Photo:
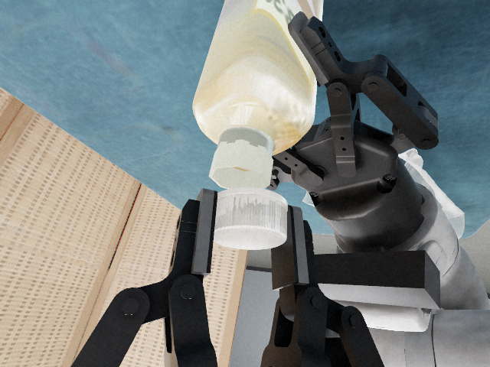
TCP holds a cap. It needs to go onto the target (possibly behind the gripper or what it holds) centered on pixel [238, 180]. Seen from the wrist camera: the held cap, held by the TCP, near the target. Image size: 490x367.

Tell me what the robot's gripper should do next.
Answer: Swing the cap's back end 7° left and 3° farther from the camera, pivoting on its leading end. Move the cap 7.4 mm left. Then push it straight on.

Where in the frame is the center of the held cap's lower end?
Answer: [249, 204]

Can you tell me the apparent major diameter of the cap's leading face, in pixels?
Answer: 76

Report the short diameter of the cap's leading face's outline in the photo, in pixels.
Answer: 31

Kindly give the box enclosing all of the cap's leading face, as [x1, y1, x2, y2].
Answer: [211, 186, 287, 217]

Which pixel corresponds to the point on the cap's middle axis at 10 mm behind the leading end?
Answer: [248, 223]

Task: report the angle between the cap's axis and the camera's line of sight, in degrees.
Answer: 66

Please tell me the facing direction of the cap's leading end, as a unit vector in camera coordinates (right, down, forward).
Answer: [0.05, -0.88, 0.47]

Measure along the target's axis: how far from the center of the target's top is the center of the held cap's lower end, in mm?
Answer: 11.8 mm

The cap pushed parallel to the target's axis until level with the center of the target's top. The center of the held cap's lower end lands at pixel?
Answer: [253, 182]

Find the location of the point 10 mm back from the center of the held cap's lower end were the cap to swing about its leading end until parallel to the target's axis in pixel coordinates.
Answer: [245, 223]
